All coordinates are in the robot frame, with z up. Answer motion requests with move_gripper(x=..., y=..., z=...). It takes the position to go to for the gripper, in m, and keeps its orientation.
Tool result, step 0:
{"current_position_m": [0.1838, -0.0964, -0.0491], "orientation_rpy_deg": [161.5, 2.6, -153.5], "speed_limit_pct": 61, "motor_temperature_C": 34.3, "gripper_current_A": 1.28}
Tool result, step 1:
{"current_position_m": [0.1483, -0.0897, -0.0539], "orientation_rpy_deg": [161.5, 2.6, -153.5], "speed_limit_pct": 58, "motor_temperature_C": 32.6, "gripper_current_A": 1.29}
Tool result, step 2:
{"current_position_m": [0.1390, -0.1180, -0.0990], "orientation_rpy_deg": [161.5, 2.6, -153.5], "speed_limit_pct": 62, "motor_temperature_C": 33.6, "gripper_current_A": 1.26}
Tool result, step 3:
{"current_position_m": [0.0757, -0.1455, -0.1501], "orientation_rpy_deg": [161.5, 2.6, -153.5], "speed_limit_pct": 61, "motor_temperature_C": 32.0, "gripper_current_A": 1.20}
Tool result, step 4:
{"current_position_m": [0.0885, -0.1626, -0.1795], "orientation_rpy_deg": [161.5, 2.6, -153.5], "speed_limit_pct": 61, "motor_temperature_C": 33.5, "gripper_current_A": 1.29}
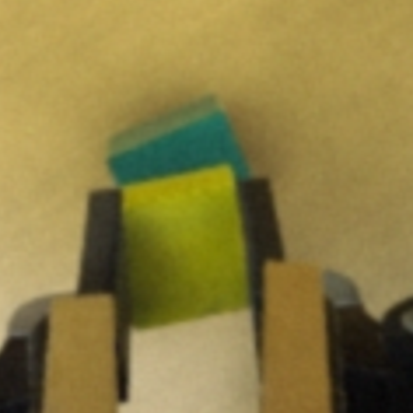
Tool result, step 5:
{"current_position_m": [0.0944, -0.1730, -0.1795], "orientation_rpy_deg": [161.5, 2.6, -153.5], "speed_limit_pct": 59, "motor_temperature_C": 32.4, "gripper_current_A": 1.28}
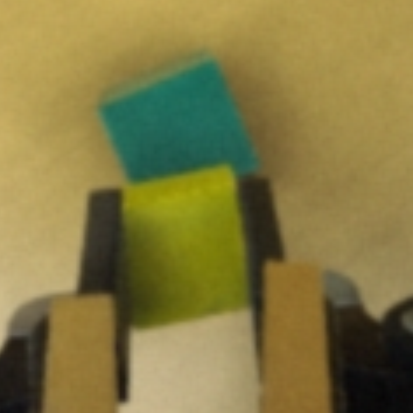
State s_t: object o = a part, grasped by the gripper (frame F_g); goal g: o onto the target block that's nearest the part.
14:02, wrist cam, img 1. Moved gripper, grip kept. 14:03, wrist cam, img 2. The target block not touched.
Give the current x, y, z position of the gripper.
[0.0944, -0.1730, -0.1795]

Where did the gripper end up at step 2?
[0.1390, -0.1180, -0.0990]

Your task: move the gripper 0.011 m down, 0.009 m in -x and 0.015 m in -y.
move_gripper(x=0.0854, y=-0.1880, z=-0.1905)
